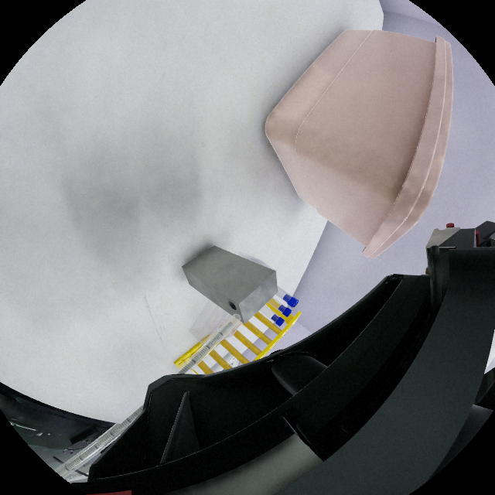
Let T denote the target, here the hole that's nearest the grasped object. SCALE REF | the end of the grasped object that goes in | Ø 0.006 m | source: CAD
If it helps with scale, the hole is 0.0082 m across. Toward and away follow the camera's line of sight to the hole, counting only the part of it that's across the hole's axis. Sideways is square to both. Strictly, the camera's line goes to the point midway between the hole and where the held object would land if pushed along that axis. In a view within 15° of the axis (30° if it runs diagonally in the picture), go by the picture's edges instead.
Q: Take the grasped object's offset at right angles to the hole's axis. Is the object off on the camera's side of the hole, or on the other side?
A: the camera's side

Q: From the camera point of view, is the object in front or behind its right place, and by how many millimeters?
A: In front, 7.3 mm

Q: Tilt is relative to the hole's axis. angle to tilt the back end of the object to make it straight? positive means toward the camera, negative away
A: -14°

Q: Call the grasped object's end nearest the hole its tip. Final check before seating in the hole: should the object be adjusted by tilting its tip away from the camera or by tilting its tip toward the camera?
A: It should be adjusted by tilting its tip 14° toward the camera.

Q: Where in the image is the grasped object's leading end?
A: (238, 315)

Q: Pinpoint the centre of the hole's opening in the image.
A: (232, 305)

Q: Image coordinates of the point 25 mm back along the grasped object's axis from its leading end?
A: (215, 340)

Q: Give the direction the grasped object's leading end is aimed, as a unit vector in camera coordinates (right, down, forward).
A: [0.54, -0.39, 0.75]

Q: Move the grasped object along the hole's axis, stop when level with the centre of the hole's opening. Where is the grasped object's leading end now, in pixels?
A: (242, 311)

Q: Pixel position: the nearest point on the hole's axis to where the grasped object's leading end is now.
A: (227, 309)

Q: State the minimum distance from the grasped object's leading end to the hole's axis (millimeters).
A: 11.0
